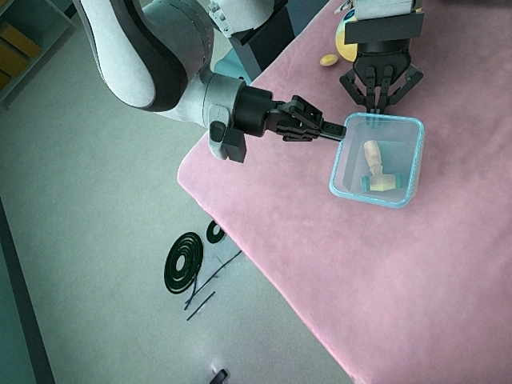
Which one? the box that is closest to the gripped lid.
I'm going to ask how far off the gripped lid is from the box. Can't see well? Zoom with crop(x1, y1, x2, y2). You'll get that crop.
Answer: crop(270, 60, 470, 260)
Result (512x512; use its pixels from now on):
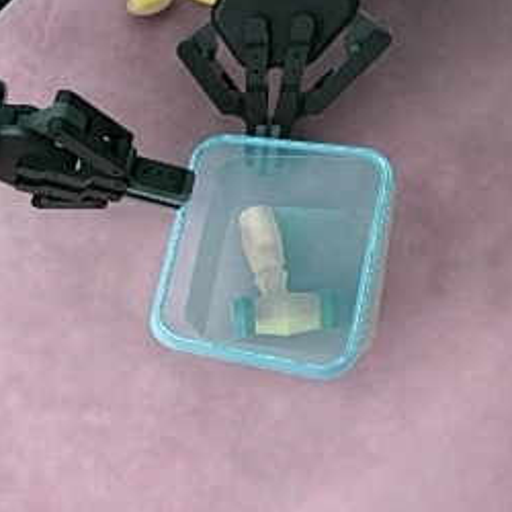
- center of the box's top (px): [288, 248]
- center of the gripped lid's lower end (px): [267, 251]
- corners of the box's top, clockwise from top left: [218, 154], [401, 159], [373, 364], [178, 335]
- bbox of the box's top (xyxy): [178, 154, 401, 364]
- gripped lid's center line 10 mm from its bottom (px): [269, 245]
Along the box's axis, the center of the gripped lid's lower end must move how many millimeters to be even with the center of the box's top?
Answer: Can't tell exactly at this size: probably 0 to 48 mm. A closer look would settle it.
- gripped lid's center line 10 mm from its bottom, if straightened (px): [268, 243]
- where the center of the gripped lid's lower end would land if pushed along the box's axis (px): [267, 260]
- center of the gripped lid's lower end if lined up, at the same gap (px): [289, 239]
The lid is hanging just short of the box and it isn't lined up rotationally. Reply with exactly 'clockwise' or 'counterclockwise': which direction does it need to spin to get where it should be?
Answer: counterclockwise
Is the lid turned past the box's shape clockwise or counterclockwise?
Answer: clockwise
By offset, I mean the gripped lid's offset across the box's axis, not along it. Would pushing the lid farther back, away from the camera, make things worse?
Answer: No
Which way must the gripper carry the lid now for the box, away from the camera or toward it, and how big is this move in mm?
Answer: Away from the camera, 8.2 mm.
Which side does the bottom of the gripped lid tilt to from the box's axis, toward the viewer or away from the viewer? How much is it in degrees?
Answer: 7 deg away
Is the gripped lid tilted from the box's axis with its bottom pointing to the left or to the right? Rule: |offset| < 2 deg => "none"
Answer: left
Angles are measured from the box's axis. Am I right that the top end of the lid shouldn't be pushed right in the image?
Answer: Yes
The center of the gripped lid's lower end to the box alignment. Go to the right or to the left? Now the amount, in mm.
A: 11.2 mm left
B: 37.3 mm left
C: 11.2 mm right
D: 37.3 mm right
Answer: C
